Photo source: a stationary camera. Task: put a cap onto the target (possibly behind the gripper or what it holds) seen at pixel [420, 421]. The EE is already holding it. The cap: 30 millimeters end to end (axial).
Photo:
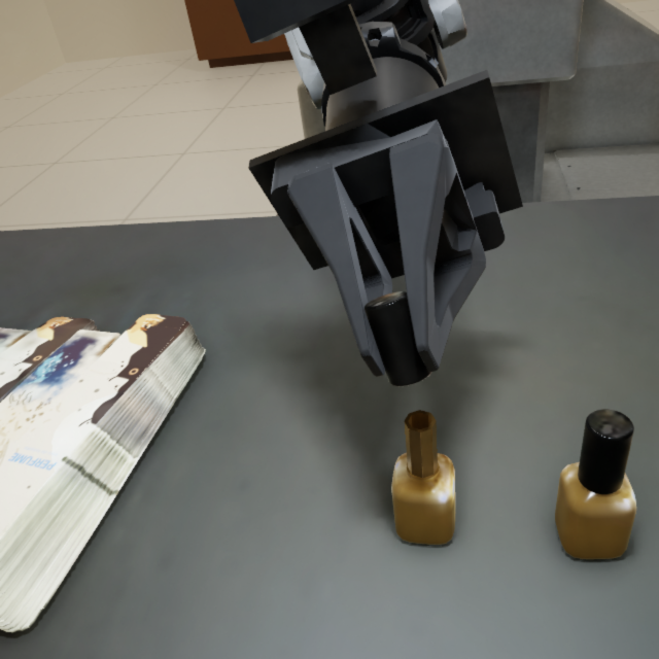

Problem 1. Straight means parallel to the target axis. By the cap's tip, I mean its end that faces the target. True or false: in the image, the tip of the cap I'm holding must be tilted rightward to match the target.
False

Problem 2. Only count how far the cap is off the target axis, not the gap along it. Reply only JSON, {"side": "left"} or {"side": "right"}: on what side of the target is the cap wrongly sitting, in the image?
{"side": "left"}

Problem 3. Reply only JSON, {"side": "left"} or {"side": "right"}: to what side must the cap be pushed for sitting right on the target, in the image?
{"side": "right"}

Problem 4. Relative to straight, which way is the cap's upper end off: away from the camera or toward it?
Its upper end is off away from the camera.

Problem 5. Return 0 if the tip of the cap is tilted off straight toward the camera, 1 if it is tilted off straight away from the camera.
0

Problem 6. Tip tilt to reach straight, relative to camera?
20° away from the camera.

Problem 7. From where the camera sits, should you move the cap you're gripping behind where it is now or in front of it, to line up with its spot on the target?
Behind

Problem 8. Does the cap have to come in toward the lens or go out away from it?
out
